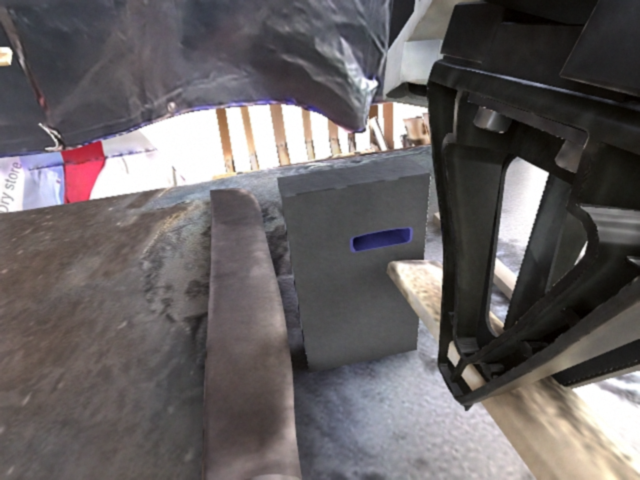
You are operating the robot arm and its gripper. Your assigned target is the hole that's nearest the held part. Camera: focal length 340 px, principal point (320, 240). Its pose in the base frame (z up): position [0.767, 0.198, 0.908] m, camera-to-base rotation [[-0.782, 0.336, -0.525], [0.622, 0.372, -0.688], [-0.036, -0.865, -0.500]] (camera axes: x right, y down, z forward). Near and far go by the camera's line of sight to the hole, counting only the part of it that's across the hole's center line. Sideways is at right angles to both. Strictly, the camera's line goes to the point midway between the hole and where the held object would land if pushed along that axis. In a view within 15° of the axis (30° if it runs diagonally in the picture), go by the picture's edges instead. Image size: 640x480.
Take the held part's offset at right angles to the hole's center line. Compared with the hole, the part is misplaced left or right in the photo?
Right
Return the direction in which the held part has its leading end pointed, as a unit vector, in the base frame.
[-0.45, -0.89, -0.06]
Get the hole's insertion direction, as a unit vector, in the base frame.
[-0.47, -0.88, 0.00]
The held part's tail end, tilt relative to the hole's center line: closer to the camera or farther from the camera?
closer
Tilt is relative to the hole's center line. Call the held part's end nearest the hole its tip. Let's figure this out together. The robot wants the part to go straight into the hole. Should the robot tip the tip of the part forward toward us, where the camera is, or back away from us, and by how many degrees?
Forward toward us, 2 degrees.
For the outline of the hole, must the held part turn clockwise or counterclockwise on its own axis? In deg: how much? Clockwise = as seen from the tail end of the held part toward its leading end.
counterclockwise, 12°
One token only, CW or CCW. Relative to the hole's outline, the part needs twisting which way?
CCW
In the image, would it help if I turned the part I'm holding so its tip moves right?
Yes
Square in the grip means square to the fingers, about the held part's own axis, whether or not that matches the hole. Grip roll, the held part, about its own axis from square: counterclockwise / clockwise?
counterclockwise
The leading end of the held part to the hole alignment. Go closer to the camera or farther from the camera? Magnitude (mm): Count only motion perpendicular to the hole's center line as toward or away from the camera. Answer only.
closer, 16.2 mm
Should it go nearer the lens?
Yes
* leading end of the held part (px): (413, 266)
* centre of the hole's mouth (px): (381, 239)
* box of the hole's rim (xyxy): [353, 228, 410, 250]
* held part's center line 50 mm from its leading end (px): (495, 360)
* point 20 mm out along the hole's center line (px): (401, 267)
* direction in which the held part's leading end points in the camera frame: [-0.20, -0.43, 0.88]
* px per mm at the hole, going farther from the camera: 2.1
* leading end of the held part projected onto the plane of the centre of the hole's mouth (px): (408, 260)
